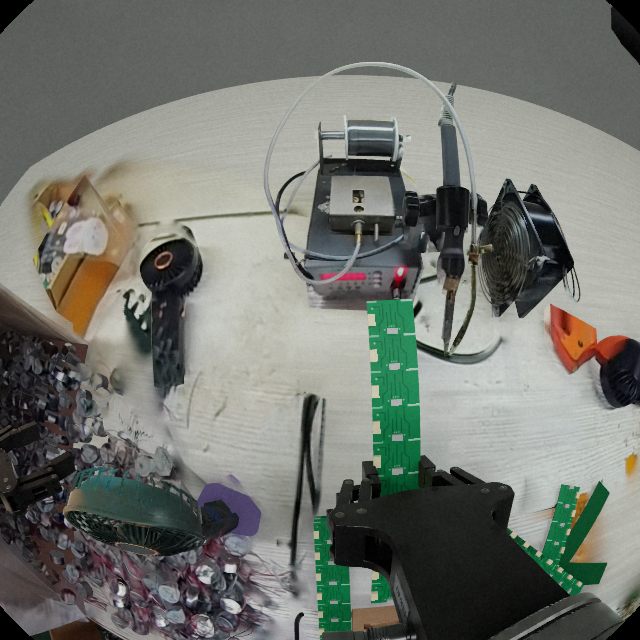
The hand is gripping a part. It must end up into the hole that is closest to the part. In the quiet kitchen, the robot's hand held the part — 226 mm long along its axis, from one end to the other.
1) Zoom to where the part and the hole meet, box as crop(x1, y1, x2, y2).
crop(340, 530, 450, 640)
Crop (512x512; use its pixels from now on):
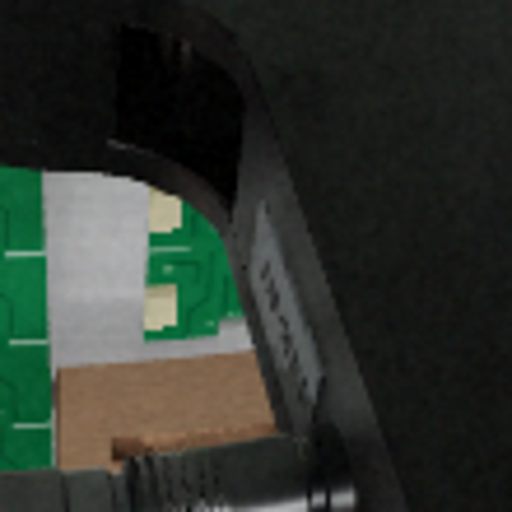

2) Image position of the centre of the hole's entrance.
(210, 441)

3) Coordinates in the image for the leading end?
(239, 336)

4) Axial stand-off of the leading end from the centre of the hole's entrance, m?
0.0303 m

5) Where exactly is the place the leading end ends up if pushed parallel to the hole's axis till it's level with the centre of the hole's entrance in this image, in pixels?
(233, 447)

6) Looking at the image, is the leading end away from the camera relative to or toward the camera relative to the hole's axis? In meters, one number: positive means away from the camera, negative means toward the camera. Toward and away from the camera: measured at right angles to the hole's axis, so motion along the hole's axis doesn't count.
-0.0017
